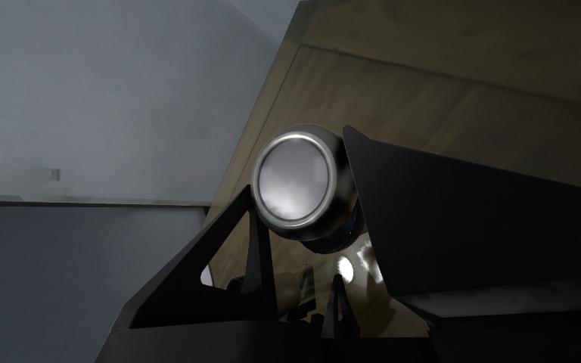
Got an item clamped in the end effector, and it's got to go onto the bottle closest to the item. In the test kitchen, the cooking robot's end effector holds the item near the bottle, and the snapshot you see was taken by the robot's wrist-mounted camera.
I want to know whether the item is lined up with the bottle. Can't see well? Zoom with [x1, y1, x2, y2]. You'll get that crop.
[220, 70, 480, 330]
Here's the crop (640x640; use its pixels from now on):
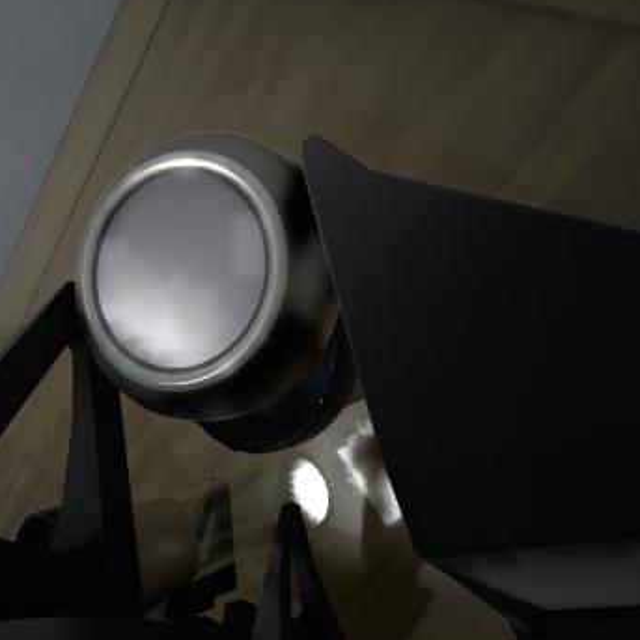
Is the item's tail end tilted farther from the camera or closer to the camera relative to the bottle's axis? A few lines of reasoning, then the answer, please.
If it were straight, the item would be seen about 44° from end-on
It's seen about 29° from end-on
Its tail end leans 44 - 29 = 15° closer to the camera, so its leading end points farther from the camera
Answer: closer
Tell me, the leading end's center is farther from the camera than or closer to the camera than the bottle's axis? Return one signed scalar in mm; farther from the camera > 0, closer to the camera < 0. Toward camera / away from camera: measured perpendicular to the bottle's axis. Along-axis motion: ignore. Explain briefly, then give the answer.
Leading end at (199, 275), bottle at (237, 339)
Gap along the axis ≈ 23.9 mm
Pushed straight on, it lands at (260, 285)
Its miss has a component of 19.1 px closer to the camera
Scale that way ≈ 3.0 px/mm
Offset = 19.1 / 3.0 = 6.4 mm
Answer: -6.4
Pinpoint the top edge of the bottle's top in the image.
(245, 232)
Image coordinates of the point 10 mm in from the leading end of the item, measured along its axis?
(176, 269)
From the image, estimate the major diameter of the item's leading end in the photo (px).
282
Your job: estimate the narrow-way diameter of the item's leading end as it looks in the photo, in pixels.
249
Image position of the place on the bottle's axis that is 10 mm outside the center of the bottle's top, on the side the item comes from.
(213, 339)
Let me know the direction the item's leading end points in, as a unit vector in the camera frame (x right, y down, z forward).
[0.52, 0.12, 0.84]
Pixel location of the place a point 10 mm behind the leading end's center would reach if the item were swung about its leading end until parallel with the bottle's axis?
(167, 269)
